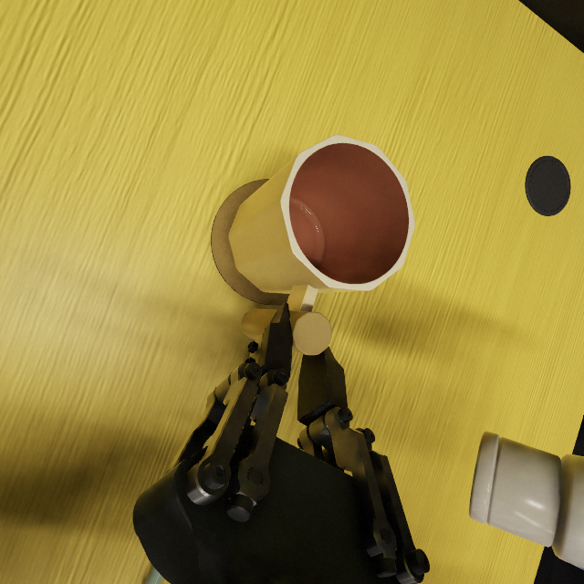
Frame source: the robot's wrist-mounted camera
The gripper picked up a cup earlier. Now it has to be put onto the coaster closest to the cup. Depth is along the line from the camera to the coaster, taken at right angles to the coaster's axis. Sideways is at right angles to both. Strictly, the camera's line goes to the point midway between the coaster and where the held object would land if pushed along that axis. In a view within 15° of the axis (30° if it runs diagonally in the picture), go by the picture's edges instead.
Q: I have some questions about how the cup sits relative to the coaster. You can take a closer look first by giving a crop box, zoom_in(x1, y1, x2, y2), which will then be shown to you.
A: zoom_in(120, 140, 360, 380)
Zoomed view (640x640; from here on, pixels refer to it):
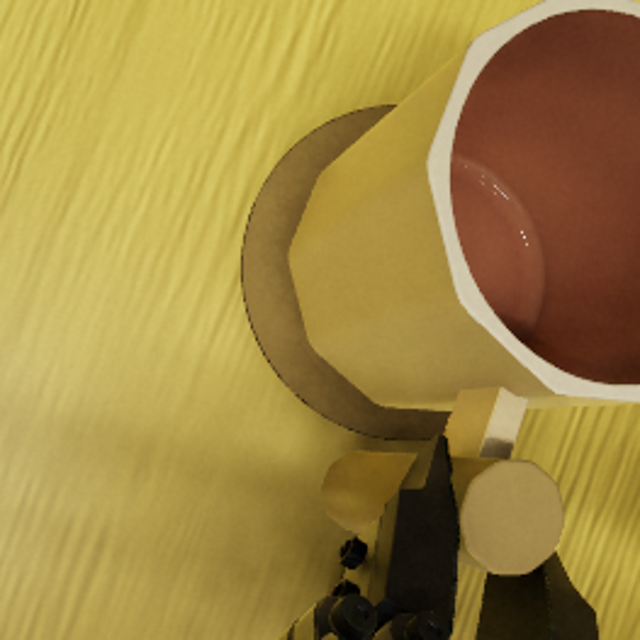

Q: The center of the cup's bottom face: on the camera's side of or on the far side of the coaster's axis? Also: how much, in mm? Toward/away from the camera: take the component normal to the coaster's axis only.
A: 1.8 mm to the far side

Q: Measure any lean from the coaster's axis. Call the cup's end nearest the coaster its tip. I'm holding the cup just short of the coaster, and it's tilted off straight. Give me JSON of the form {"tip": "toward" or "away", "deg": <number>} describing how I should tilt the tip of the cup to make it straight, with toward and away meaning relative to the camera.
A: {"tip": "away", "deg": 8}

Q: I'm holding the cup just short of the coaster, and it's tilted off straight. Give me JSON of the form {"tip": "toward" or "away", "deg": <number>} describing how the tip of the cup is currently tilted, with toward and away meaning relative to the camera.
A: {"tip": "toward", "deg": 8}
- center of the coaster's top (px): [412, 274]
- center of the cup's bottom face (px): [426, 273]
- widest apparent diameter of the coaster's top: 338 px
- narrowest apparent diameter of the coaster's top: 321 px
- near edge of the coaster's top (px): [252, 330]
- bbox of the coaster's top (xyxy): [241, 105, 567, 441]
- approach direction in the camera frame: [-0.29, -0.04, 0.96]
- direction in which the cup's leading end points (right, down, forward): [-0.40, 0.02, 0.91]

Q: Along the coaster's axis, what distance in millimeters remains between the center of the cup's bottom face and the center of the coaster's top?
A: Can't tell exactly from this far: probably 0 to 16 mm. A closer look would settle it.
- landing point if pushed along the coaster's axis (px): [419, 276]
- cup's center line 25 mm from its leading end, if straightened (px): [450, 265]
